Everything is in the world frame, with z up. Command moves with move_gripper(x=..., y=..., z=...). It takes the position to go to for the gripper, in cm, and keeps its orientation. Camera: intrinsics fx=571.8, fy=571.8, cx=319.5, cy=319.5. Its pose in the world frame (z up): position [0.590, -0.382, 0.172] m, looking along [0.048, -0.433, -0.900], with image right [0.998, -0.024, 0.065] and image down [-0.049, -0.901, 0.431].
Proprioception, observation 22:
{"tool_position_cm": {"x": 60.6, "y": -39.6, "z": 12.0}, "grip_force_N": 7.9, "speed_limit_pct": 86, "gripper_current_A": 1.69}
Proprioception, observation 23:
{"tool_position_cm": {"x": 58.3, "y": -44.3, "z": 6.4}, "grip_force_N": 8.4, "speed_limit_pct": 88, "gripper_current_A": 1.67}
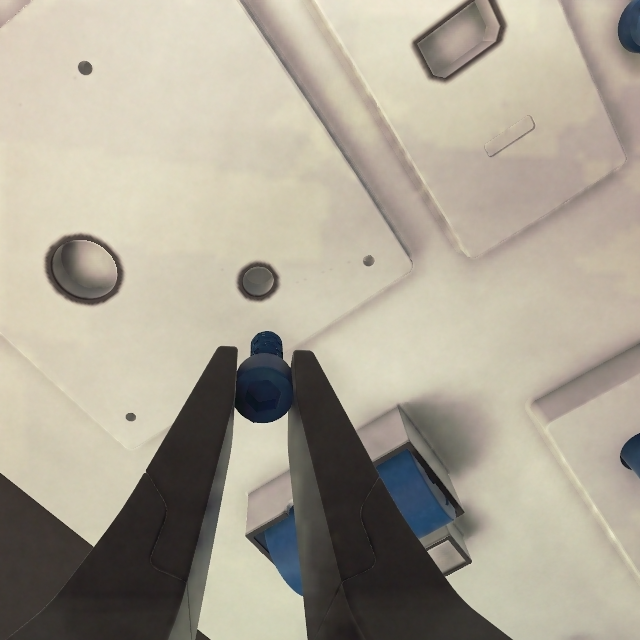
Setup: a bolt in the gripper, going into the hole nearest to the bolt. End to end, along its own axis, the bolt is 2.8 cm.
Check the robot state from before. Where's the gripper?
{"x": 58.3, "y": -44.3, "z": 6.4}
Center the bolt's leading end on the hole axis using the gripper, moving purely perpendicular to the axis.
move_gripper(x=58.0, y=-43.8, z=6.4)
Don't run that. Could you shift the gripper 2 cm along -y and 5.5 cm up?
move_gripper(x=58.3, y=-46.3, z=11.9)
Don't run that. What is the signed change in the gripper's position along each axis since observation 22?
{"x": -2.3, "y": -4.7, "z": -5.6}
